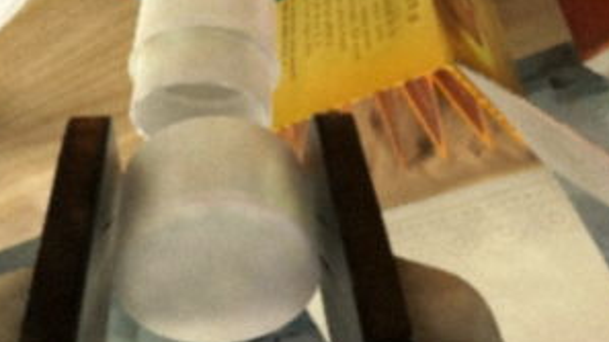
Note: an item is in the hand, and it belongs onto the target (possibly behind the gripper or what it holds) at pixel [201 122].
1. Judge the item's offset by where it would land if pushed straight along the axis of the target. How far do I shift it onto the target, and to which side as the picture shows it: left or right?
2.9 mm to the left

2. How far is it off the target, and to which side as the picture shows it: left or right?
2.9 mm to the right

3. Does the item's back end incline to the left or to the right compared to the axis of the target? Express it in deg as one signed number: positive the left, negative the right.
-3

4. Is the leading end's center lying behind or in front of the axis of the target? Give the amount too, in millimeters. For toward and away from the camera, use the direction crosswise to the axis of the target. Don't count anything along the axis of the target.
In front, 6.9 mm

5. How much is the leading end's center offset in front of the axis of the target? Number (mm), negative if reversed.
6.9

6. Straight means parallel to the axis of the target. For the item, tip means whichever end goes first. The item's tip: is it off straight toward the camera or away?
Away, by 21°.

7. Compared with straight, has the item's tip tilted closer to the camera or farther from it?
Farther from the camera.

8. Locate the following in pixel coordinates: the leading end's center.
[213, 187]

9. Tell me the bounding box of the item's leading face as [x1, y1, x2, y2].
[122, 116, 304, 249]

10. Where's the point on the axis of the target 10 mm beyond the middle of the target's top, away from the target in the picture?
[199, 166]

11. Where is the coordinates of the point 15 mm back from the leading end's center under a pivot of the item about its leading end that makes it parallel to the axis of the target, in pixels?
[210, 273]

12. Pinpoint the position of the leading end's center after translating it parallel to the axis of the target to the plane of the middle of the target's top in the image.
[216, 104]
